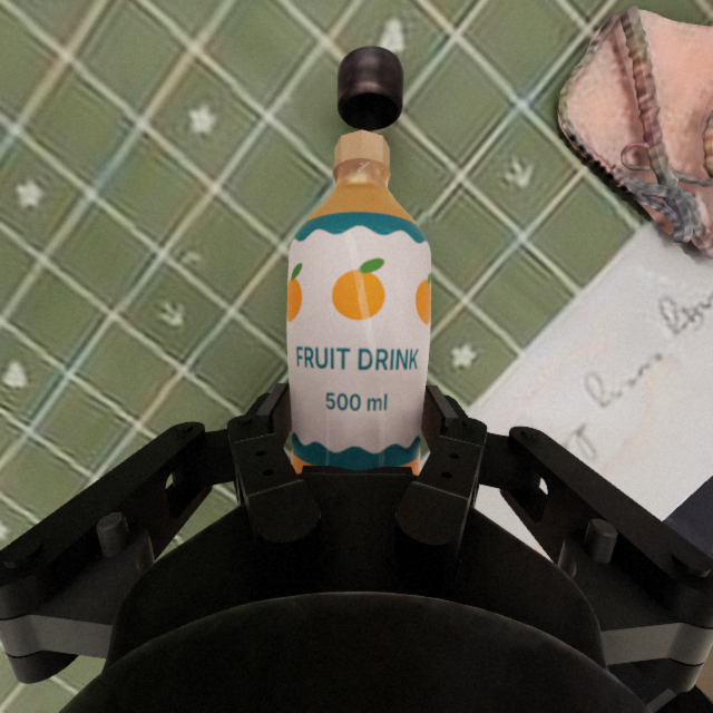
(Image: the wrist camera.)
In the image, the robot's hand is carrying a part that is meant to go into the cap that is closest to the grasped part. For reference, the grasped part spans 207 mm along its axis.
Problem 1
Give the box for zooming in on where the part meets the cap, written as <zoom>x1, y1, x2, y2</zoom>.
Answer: <zoom>230, 0, 590, 360</zoom>
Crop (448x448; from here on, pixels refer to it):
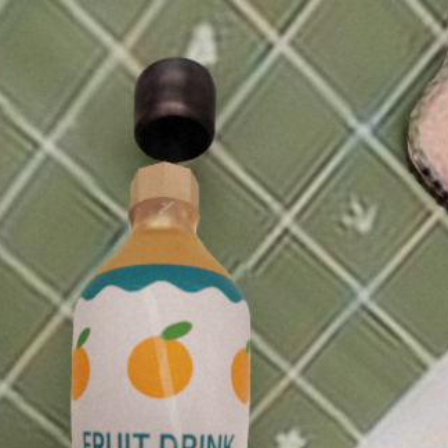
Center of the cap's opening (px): [174, 141]
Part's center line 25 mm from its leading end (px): [163, 255]
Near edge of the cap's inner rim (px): [175, 116]
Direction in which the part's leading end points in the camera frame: [0.02, -1.00, -0.04]
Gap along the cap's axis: 1.72 cm
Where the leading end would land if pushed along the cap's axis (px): [165, 132]
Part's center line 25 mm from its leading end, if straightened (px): [163, 257]
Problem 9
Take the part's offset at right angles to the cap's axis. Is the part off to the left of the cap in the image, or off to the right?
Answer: It's off to the left.
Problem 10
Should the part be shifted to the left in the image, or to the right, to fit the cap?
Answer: It should be shifted to the right.
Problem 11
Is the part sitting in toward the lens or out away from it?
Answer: in
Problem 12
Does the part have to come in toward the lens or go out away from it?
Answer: out
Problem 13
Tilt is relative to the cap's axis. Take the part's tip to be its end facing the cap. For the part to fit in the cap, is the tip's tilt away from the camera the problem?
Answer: Yes
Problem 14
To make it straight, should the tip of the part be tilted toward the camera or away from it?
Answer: The tip should be tilted 5° toward the camera.
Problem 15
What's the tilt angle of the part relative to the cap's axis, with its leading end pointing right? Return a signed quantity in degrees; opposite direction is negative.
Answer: 0
